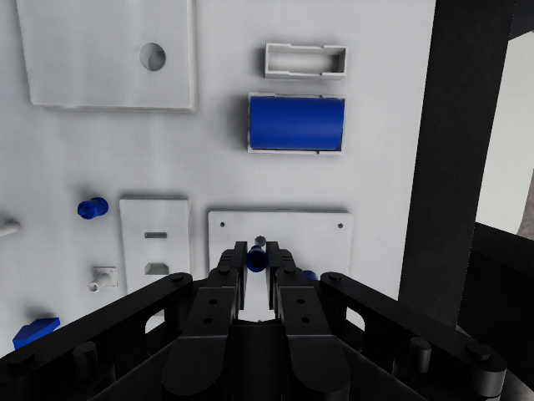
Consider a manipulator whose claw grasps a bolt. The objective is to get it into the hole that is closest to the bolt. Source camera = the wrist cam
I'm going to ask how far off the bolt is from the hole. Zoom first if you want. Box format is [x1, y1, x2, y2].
[210, 190, 310, 290]
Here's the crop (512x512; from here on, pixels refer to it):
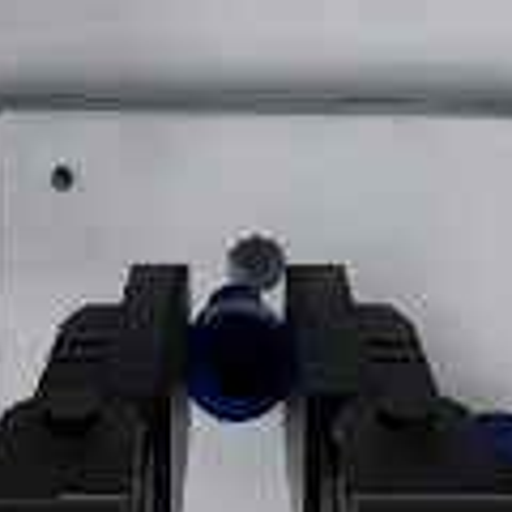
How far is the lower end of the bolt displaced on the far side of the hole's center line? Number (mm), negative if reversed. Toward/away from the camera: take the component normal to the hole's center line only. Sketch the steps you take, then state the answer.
Leading end at (234, 313), hole at (255, 265)
Gap along the axis ≈ 22.9 mm
Pushed straight in, it lands at (236, 255)
Its miss has a component of 10.1 px closer to the camera
Scale that way ≈ 6.33 px/mm
Offset = 10.1 / 6.33 = 1.6 mm
=> -1.6
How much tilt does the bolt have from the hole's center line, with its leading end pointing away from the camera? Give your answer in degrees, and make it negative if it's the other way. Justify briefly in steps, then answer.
If it were straight, the bolt would be seen about 22° from end-on
It's seen about 12° from end-on
Its tail end leans 22 - 12 = 10° closer to the camera, so its leading end points farther from the camera
=> 10
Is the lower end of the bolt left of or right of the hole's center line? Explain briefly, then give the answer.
Leading end at (234, 313), hole at (255, 265)
Gap along the axis ≈ 22.9 mm
Pushed straight in, it lands at (236, 255)
Its miss has a component of 18.9 px left
Scale that way ≈ 6.65 px/mm
Offset = 18.9 / 6.65 = 2.8 mm
=> left
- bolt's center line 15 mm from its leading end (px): (236, 339)
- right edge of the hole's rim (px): (285, 265)
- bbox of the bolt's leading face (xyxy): [204, 282, 265, 343]
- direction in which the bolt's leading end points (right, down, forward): [-0.05, -0.02, 1.00]
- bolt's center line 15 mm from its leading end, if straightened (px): (233, 360)
